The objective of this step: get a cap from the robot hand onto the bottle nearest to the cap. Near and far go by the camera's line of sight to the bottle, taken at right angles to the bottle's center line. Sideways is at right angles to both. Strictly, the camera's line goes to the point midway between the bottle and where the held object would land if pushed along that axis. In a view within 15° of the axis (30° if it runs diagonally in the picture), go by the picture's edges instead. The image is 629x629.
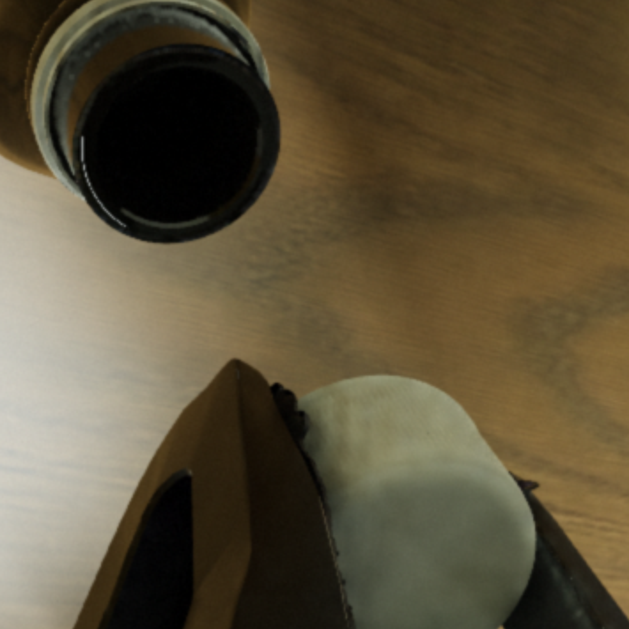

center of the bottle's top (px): (180, 150)
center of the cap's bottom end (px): (357, 493)
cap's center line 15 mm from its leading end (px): (404, 577)
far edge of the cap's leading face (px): (406, 578)
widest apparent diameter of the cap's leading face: 270 px
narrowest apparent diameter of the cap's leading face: 210 px
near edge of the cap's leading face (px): (300, 395)
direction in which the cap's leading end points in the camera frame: [-0.27, -0.47, 0.84]
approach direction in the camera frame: [-0.32, -0.56, 0.76]
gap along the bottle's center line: 30.8 mm
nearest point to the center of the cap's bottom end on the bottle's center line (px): (260, 288)
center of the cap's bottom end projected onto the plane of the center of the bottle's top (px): (271, 341)
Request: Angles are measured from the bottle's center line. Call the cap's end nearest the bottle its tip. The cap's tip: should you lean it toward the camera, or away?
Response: toward
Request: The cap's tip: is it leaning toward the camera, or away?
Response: away
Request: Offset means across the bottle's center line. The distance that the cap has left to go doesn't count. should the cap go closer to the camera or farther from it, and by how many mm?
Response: closer to the camera, 30.4 mm
